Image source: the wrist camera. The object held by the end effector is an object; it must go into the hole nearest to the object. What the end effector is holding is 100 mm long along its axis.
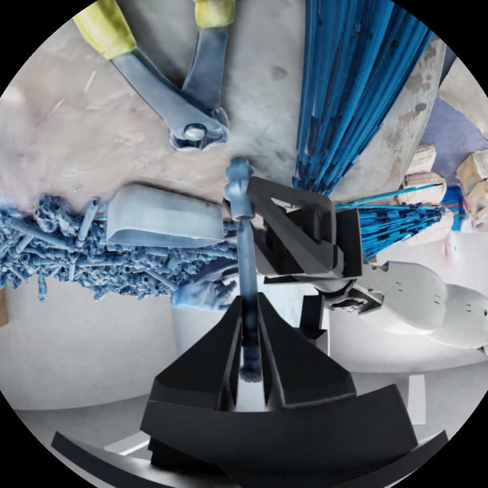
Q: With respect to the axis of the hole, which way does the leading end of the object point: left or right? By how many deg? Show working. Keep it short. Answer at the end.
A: Leading end at [243, 221]
50 mm back along its center line: [249, 301]
If it were straight, that would be at [251, 301]
The difference has a component of 2.1 px left
At about 1.67 px/mm, that's 2.1 / 1.67 = 1.3 mm
Its back end leans asin(1.3 / 50) = 1° that way, so its leading end points right
Final answer: 1° right

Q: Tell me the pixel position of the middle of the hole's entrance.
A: [243, 218]

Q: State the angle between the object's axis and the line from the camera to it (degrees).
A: 71

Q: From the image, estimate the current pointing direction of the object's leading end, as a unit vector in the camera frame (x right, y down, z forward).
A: [-0.07, -0.97, 0.21]

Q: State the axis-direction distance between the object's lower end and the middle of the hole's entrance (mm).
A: 2.2

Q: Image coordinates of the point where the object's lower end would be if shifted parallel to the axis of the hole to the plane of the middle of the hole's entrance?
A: [243, 217]
